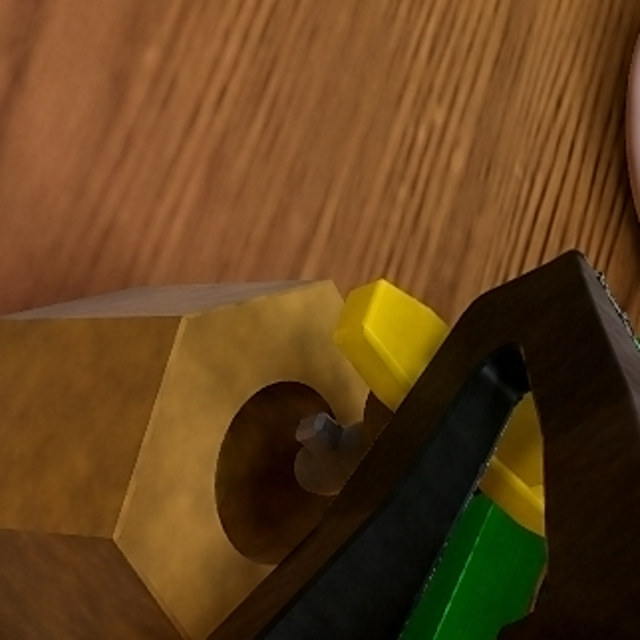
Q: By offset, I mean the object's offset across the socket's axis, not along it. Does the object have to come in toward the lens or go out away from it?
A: in
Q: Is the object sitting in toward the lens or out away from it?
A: out
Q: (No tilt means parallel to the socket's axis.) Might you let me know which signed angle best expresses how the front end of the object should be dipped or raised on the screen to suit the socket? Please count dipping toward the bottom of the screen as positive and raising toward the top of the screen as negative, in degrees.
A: -14.2°
